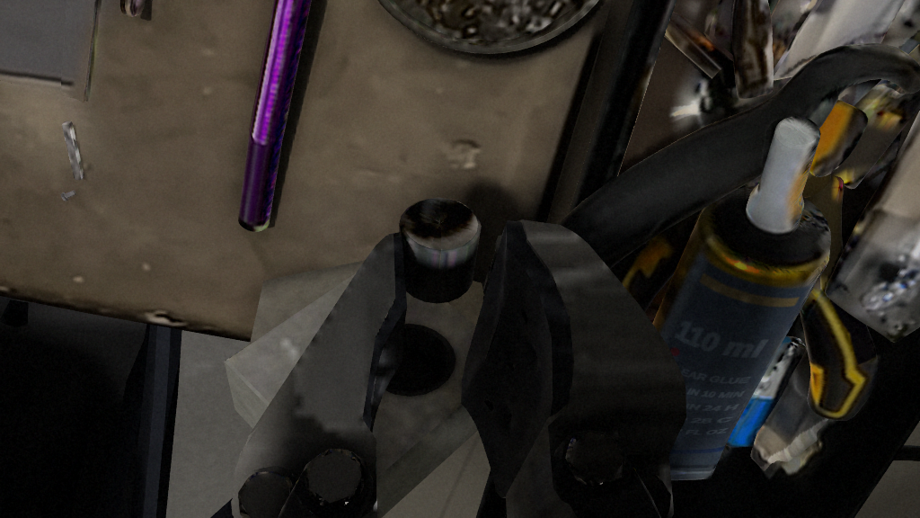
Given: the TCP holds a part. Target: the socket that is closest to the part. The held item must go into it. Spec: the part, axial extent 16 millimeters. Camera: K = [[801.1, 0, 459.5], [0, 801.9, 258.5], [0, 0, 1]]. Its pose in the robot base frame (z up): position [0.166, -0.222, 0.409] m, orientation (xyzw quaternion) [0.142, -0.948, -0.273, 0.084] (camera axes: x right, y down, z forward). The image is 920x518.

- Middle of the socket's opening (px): [408, 358]
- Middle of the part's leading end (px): [435, 275]
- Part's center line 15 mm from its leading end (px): [441, 226]
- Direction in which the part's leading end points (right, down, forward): [-0.09, 0.60, 0.79]
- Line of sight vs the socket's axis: 34 degrees
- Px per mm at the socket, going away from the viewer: 3.7
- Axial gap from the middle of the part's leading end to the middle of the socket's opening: 34 mm
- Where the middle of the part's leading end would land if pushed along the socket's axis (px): [424, 371]
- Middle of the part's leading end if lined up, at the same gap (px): [416, 261]
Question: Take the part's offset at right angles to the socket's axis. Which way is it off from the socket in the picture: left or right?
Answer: Right
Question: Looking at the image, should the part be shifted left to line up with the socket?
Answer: Yes
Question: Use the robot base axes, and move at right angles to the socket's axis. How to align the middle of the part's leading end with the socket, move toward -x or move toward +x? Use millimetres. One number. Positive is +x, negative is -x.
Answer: 4
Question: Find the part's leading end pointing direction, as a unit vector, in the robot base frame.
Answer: [-0.23, 0.91, -0.34]
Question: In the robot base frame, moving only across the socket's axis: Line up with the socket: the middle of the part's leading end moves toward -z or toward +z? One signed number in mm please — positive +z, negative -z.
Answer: -3
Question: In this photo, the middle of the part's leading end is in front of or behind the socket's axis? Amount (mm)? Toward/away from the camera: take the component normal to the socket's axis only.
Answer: In front, 3 mm
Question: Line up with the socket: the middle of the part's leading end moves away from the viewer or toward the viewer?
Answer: Away
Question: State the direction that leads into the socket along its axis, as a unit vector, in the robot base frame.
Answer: [-0.24, 0.93, -0.28]
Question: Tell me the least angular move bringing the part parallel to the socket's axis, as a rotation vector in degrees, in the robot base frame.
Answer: [3, 1, 0]
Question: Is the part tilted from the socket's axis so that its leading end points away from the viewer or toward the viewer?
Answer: Away
